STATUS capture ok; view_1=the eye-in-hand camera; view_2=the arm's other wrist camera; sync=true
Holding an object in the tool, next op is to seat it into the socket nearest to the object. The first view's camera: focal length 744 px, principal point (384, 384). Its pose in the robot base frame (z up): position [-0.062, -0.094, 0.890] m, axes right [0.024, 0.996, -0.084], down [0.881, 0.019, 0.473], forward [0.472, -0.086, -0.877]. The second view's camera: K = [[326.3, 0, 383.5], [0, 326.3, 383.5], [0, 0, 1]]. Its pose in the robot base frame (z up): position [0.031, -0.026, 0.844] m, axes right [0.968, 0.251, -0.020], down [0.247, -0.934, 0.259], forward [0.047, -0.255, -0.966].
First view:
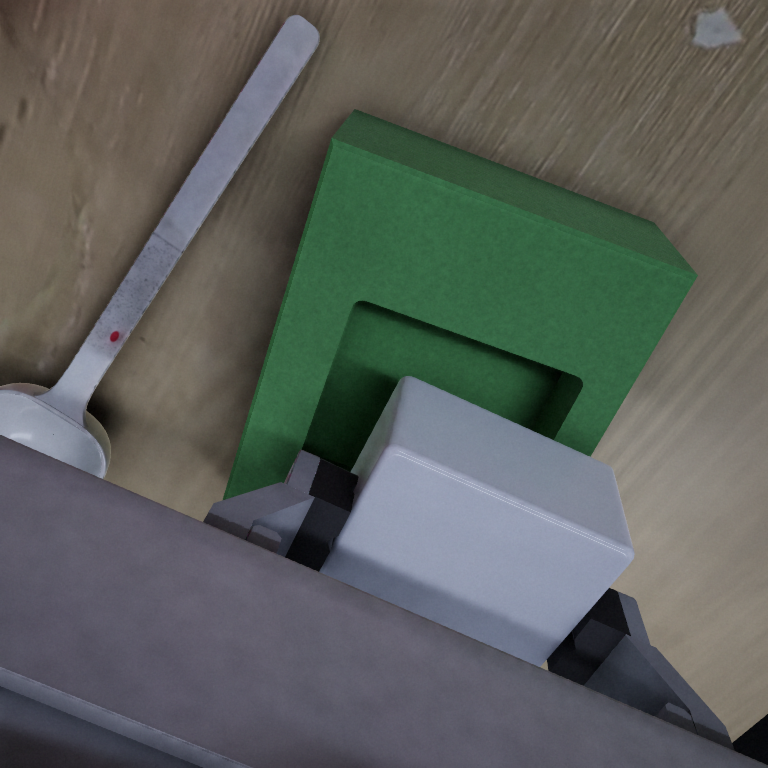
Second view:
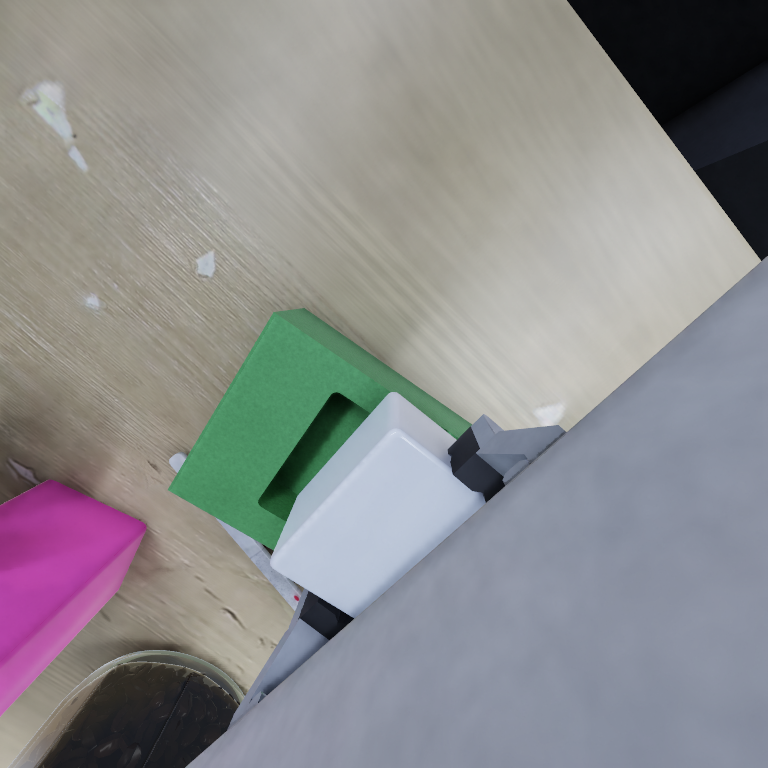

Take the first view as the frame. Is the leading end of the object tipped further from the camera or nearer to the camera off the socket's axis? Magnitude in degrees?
nearer, 1.3°
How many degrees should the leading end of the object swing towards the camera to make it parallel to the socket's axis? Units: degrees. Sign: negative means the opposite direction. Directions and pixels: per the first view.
-1.3
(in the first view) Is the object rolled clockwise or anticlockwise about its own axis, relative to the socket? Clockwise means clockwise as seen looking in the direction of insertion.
clockwise
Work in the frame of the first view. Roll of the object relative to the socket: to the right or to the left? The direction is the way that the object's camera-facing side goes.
right
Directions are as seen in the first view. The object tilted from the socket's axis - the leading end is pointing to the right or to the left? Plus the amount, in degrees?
right, 2.4°
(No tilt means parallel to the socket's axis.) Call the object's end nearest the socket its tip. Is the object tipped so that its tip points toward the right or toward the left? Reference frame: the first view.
Its tip points toward the right.
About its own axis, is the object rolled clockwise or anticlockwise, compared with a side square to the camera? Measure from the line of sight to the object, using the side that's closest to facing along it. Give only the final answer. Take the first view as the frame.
clockwise
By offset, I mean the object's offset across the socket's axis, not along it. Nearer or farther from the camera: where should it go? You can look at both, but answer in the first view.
nearer
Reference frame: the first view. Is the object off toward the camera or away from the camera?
away from the camera
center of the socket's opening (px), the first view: (428, 436)
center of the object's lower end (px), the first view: (458, 503)
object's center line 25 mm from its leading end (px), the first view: (454, 575)
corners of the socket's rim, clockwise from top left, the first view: (355, 297), (587, 379), (490, 554), (288, 487)
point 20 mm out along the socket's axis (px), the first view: (425, 484)
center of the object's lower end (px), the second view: (401, 491)
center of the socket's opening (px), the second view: (356, 489)
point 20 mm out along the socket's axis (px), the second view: (350, 524)
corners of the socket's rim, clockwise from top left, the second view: (334, 389), (461, 474), (375, 574), (255, 503)
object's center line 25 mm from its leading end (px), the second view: (405, 544)
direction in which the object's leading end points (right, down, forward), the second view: [0.01, -0.30, 0.95]
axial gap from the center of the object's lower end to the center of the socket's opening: 6.2 mm
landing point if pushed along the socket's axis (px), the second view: (401, 481)
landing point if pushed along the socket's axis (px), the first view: (458, 488)
